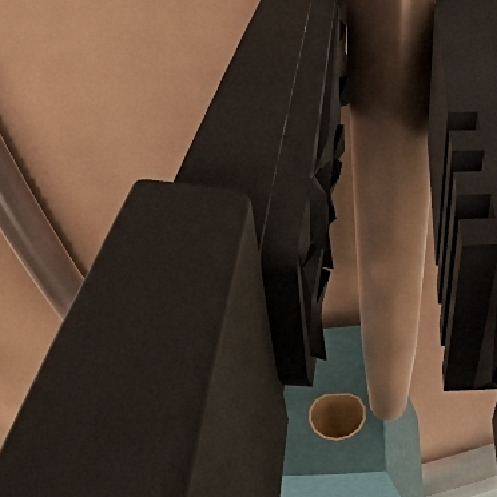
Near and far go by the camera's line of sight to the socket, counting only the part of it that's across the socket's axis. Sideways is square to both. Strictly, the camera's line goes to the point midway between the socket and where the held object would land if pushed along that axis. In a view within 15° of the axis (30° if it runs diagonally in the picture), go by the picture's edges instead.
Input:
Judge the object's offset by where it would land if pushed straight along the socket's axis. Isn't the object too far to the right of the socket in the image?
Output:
Yes
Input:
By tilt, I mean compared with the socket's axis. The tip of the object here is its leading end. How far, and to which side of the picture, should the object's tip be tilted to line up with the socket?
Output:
10° to the right
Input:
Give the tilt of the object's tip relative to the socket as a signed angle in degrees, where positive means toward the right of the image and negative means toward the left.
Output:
-10°
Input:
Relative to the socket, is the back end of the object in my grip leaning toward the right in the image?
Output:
Yes
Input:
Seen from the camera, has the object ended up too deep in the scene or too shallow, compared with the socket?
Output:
Too shallow
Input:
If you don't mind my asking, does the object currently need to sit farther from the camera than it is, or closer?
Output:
farther
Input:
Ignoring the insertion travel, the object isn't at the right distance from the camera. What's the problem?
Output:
It's too close to the camera.
